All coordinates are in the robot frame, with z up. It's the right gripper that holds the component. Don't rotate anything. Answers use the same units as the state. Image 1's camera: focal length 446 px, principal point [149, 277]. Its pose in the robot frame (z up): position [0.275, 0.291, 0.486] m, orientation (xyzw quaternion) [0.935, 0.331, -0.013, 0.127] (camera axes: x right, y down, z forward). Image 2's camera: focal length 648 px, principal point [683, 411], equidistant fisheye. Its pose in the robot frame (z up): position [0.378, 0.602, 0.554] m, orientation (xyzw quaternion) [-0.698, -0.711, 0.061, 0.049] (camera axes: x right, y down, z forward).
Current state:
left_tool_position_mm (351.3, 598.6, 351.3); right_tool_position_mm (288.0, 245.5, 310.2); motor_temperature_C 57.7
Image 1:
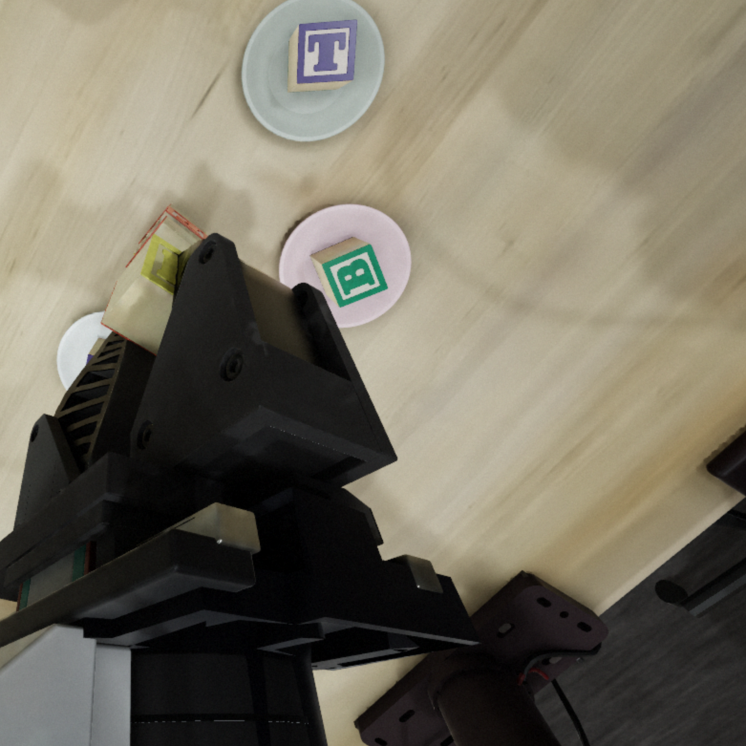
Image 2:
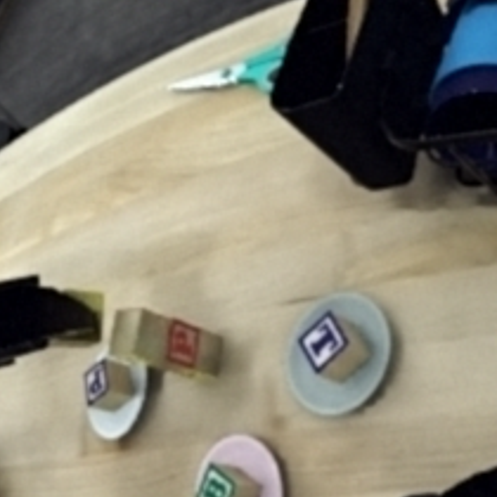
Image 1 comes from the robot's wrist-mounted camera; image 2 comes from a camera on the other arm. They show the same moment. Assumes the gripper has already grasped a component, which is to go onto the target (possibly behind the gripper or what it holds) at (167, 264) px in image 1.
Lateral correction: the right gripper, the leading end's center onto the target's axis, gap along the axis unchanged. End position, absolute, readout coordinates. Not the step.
(288.2, 245.7, 310.2)

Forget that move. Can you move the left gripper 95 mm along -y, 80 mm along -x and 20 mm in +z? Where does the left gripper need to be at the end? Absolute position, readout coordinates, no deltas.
(271.3, 503.6, 371.3)
